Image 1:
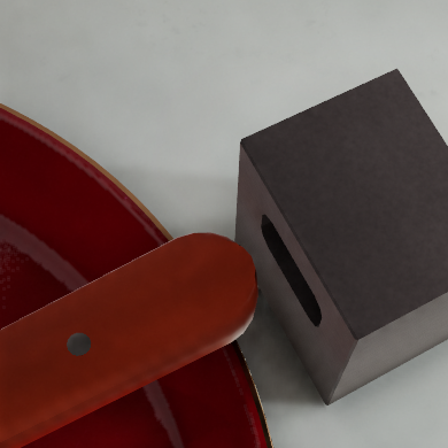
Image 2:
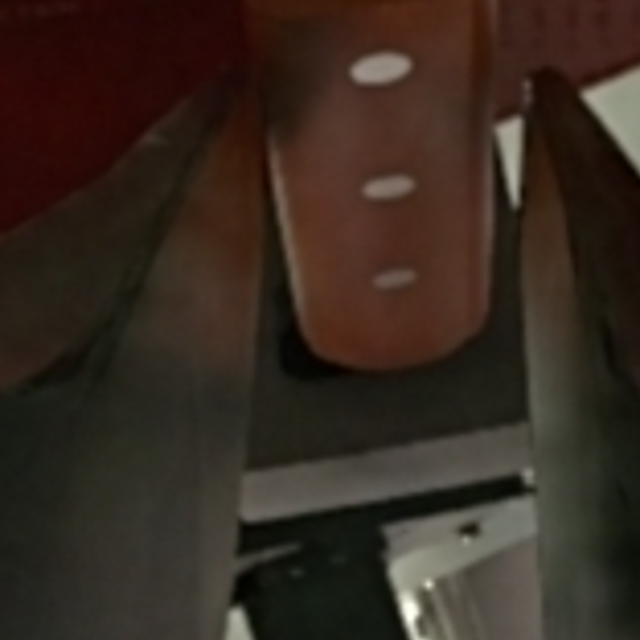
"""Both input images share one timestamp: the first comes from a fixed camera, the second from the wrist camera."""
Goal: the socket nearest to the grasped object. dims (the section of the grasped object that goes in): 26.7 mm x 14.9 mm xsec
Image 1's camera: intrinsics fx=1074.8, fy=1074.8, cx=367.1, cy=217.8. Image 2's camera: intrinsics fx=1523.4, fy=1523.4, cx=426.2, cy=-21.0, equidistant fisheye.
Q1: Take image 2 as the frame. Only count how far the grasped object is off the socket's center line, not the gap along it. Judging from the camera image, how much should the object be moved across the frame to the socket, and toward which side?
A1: 4.7 mm toward the left
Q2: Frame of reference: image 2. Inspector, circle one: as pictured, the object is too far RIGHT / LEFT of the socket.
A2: Right
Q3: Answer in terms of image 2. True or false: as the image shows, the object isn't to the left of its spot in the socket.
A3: True
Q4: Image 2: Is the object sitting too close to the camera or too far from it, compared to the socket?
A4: Too close
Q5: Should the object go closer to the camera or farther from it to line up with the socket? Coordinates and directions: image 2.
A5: Farther
